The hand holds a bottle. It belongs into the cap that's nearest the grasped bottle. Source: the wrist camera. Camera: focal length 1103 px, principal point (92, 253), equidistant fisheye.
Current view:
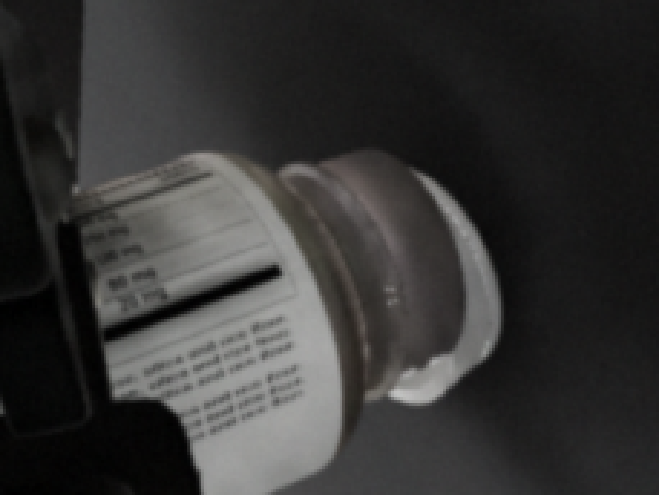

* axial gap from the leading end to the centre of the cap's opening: 2.4 mm
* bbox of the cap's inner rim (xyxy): [309, 202, 438, 390]
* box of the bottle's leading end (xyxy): [331, 148, 466, 363]
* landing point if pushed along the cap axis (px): (405, 251)
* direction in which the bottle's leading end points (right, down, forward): [0.91, -0.31, 0.28]
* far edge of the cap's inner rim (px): (330, 317)
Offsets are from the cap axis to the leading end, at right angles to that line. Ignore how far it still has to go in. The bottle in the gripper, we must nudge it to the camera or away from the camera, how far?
Away from the camera, 17.4 mm.
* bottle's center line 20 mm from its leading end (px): (286, 300)
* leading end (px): (394, 257)
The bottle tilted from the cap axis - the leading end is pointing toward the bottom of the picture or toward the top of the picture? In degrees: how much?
5 deg down
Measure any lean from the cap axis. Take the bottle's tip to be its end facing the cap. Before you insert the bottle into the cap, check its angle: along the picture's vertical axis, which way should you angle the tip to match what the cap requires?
Up
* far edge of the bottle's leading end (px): (347, 283)
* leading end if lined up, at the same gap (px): (359, 303)
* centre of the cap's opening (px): (370, 297)
